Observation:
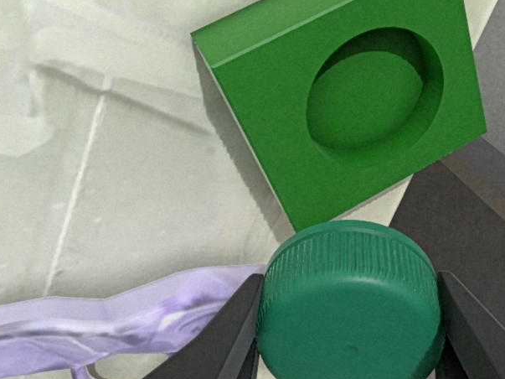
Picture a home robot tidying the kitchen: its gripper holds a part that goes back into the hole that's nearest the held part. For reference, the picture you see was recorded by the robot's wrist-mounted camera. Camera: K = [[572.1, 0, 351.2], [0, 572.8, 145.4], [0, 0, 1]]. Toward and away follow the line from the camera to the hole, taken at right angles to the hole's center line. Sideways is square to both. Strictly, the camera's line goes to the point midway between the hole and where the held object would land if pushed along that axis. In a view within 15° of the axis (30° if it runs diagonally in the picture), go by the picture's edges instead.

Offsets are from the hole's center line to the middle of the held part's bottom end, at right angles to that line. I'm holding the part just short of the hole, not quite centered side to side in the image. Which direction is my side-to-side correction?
Rightward.

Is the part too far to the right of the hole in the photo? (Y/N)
N

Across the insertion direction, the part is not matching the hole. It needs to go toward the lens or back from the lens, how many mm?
Toward the lens, 8.7 mm.

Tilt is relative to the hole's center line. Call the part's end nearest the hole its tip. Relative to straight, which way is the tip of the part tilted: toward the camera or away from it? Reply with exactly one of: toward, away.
away

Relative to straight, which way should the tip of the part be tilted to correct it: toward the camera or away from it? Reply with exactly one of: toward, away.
toward

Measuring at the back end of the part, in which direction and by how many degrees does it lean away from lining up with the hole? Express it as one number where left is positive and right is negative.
+19°
